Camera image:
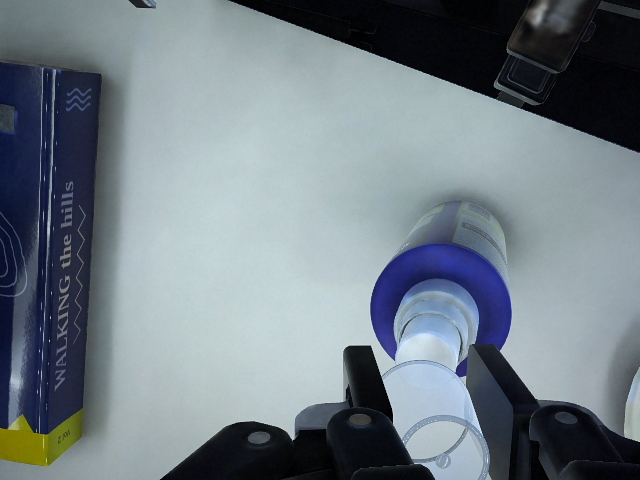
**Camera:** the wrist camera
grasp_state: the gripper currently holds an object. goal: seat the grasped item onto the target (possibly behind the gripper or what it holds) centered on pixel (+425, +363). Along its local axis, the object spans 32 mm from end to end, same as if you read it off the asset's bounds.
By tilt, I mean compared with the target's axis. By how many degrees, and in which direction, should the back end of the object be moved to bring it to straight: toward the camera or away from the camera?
10°, away from the camera

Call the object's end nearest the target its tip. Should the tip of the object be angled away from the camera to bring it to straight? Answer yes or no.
no

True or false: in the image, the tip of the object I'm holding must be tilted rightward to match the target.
True

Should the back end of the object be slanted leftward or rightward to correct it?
It should be slanted leftward.

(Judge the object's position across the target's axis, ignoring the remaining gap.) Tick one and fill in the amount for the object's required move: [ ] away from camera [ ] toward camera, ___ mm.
Toward camera, 1.7 mm

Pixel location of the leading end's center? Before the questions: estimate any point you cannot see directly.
[419, 411]

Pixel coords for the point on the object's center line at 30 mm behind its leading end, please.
[442, 458]

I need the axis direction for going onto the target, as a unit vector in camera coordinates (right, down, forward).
[0.24, -0.17, 0.95]

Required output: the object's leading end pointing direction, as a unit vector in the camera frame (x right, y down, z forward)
[-0.01, -0.07, 1.00]

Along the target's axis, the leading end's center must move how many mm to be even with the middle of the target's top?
28.3 mm

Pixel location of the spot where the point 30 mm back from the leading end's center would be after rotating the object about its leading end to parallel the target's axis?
[403, 471]

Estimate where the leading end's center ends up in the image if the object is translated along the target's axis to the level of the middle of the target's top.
[429, 370]

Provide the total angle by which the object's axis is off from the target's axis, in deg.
16 degrees
